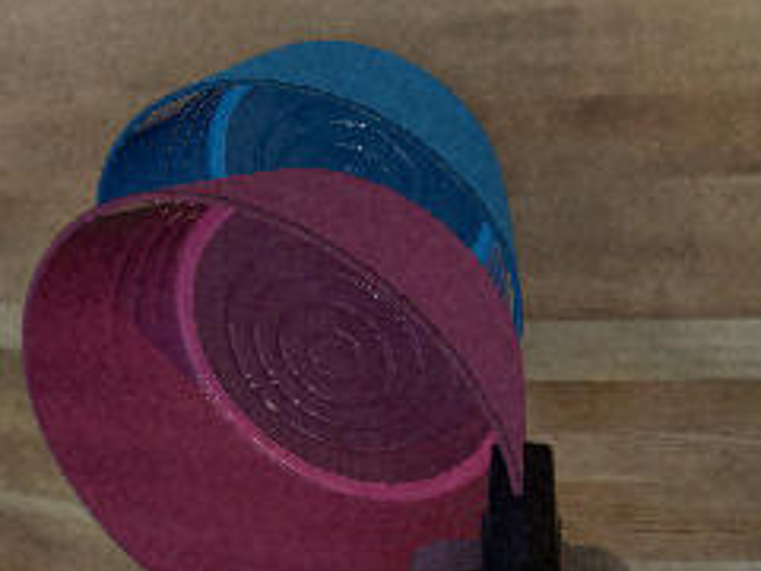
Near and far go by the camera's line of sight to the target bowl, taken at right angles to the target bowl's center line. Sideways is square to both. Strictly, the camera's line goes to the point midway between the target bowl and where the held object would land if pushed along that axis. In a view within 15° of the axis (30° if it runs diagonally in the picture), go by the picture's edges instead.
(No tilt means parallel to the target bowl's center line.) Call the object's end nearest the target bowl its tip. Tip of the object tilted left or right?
Right

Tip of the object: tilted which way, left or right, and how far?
10° to the right

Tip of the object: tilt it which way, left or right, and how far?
10° to the left

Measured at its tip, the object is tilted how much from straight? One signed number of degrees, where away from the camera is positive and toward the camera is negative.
+7°

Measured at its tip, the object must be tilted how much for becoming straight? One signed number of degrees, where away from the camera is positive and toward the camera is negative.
-7°

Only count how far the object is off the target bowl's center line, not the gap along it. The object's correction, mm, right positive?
-16 mm

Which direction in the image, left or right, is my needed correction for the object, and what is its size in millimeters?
Left, 16 mm
